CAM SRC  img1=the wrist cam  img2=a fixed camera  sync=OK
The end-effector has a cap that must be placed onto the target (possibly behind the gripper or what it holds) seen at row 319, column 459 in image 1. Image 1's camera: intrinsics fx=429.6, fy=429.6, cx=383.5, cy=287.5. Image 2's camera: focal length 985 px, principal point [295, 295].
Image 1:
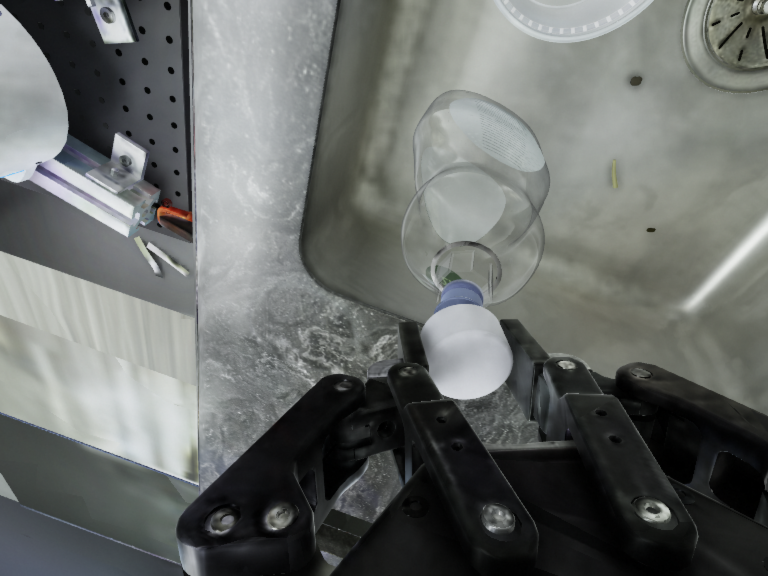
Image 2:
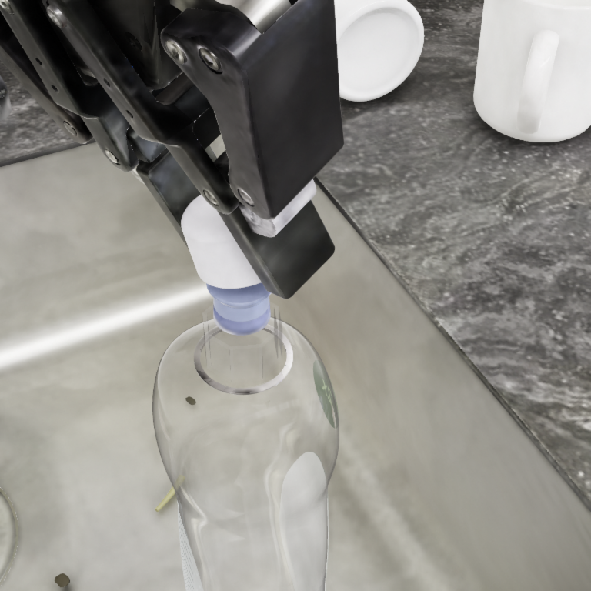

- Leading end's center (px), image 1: [460, 338]
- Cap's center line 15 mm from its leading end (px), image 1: [468, 363]
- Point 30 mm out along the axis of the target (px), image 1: [452, 375]
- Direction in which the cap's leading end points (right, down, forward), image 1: [-0.04, -0.50, 0.87]
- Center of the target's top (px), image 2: [240, 279]
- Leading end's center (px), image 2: [248, 255]
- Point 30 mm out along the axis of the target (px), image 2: [237, 200]
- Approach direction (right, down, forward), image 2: [-0.01, 0.72, 0.69]
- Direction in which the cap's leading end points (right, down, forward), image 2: [0.25, 0.77, 0.59]
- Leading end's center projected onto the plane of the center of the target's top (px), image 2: [249, 270]
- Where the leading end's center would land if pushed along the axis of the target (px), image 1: [461, 327]
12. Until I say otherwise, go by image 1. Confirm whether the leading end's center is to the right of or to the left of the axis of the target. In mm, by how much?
Right, 1.2 mm
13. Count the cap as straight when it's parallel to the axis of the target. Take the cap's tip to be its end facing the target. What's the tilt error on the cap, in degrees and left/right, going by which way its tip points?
14.9° left
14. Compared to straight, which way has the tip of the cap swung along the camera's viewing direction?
Away from the camera
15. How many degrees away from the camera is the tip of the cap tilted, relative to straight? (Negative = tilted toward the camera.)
6.8°
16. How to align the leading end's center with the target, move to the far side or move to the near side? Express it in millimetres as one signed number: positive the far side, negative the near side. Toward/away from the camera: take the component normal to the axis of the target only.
-4.3
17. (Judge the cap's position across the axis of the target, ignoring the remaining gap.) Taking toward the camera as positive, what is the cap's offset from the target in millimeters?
-4.3 mm
